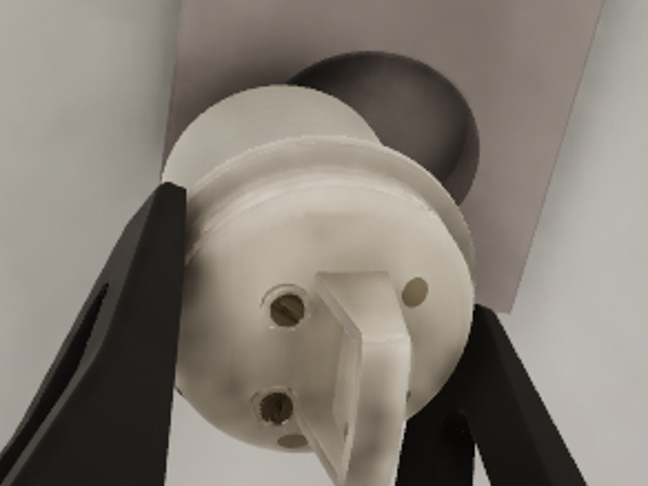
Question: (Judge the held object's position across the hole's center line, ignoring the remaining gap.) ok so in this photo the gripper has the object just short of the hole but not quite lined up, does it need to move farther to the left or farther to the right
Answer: farther to the right
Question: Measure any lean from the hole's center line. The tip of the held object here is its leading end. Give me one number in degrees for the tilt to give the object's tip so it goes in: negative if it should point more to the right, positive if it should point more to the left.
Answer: -9°
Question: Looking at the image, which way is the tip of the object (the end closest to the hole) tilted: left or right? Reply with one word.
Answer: left
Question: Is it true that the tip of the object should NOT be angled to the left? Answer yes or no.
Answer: yes
